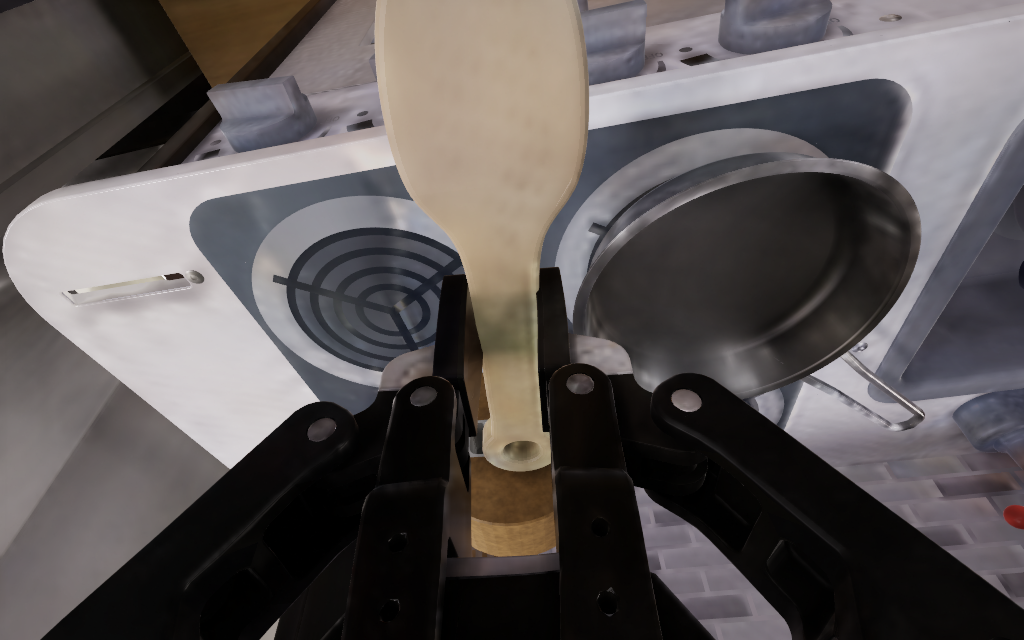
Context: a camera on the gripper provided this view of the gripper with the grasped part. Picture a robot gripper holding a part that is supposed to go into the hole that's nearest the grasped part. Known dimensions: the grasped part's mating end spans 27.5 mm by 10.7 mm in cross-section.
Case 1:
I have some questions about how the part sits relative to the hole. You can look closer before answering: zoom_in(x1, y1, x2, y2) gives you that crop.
zoom_in(360, 240, 710, 590)
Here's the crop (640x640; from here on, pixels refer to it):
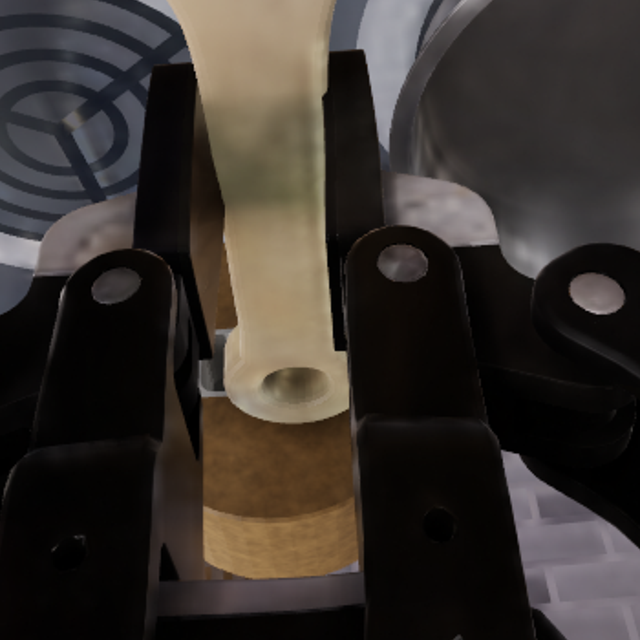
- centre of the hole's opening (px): (273, 358)
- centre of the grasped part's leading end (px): (298, 404)
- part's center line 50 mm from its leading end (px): (282, 239)
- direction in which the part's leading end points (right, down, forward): [0.07, 0.74, 0.67]
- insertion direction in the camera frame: [0.07, 0.70, 0.71]
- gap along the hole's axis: 0.8 mm
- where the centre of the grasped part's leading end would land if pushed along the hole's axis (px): (299, 406)
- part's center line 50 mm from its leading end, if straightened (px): (281, 253)
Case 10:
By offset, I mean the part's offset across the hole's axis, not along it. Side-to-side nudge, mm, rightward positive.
-4.0 mm
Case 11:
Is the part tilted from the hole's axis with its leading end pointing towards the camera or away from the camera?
towards
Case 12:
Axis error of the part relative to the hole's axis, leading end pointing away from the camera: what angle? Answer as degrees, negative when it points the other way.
-3
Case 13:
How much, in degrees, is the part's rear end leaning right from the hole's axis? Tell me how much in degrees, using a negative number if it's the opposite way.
+1
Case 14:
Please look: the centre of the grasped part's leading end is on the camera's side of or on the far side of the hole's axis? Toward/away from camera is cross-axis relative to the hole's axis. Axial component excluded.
camera's side
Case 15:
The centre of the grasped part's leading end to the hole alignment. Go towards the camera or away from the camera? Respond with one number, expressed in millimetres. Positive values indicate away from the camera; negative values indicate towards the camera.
+11.7
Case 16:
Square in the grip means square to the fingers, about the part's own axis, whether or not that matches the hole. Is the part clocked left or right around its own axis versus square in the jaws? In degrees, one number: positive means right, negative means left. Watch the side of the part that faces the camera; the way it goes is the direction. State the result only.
0
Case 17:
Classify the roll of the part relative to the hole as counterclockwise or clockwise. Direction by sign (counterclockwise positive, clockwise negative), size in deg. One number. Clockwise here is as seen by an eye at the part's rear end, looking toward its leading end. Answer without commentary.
+1
